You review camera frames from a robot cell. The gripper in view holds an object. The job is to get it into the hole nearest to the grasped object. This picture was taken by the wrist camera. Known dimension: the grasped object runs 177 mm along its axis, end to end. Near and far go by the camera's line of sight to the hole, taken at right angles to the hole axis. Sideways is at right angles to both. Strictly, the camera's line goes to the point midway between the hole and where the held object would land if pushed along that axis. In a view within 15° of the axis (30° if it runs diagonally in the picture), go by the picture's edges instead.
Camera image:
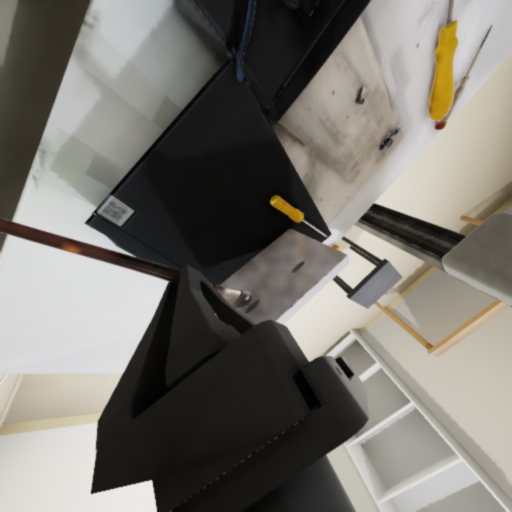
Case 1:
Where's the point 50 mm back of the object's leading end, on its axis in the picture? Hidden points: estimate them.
(223, 293)
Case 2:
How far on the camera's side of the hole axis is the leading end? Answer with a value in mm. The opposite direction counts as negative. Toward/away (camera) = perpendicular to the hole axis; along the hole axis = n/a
2
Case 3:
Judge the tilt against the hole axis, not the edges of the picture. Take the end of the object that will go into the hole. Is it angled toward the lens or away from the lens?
Away from the lens
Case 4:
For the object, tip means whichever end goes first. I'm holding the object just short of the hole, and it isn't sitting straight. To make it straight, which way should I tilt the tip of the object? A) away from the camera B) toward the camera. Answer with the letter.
B
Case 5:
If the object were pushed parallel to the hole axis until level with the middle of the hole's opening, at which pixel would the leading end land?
(253, 307)
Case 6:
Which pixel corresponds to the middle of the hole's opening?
(252, 306)
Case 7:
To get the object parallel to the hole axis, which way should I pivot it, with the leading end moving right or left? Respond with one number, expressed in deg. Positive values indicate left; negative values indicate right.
15
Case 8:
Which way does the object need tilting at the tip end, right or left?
Left
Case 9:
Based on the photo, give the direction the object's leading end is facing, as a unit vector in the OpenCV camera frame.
[0.43, 0.37, 0.82]
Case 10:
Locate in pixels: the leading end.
(250, 302)
